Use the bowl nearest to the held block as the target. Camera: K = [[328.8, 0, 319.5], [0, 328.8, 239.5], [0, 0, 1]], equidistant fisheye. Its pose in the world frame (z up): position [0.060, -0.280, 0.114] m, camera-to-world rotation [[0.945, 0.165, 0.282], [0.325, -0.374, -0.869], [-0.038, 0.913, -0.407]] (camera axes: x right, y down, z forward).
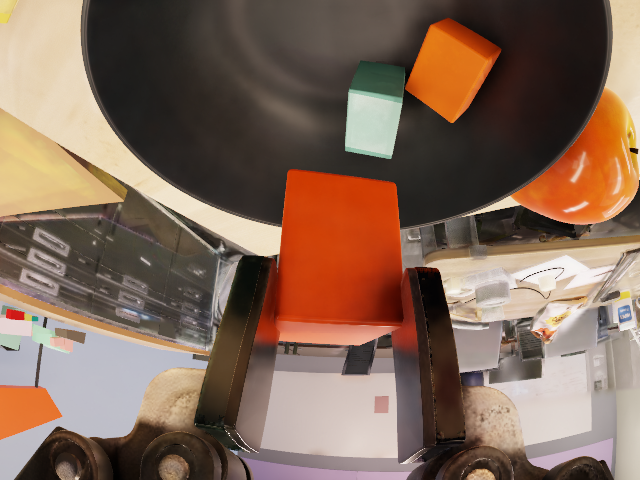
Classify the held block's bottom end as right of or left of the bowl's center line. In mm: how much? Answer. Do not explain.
left, 5 mm

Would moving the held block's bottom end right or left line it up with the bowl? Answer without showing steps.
right

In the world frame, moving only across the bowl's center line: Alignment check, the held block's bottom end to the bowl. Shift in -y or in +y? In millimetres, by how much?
+y, 12 mm

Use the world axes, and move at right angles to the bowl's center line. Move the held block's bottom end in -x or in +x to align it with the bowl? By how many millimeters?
+x, 1 mm

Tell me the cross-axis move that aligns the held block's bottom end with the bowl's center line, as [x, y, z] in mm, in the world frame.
[0.7, 12.2, 0.0]

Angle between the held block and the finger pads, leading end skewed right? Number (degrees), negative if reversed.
-2

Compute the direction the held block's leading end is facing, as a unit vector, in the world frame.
[0.01, -0.01, -1.00]

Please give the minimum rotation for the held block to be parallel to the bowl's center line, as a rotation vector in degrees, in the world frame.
[1, 1, 0]

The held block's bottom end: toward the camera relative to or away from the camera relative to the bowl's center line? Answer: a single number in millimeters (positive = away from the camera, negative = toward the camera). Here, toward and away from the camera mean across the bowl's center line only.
11

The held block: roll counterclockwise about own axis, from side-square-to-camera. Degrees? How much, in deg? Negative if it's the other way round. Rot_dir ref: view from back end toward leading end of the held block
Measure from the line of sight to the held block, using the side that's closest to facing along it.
-9

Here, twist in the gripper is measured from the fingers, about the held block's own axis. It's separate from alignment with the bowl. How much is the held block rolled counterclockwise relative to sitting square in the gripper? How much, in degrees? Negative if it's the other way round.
-10

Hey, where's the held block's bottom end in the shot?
(331, 209)

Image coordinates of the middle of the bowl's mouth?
(349, 116)

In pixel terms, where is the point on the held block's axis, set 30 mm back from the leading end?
(327, 311)

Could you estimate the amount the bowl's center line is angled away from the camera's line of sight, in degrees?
44°

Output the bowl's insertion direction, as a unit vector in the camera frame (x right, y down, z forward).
[0.04, -0.91, 0.41]

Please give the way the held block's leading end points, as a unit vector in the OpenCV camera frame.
[0.05, -0.91, 0.42]

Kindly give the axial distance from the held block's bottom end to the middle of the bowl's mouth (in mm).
27 mm

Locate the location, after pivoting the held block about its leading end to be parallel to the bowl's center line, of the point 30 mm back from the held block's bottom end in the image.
(328, 311)

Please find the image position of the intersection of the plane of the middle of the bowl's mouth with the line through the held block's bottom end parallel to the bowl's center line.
(333, 140)

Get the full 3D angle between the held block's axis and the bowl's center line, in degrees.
1°
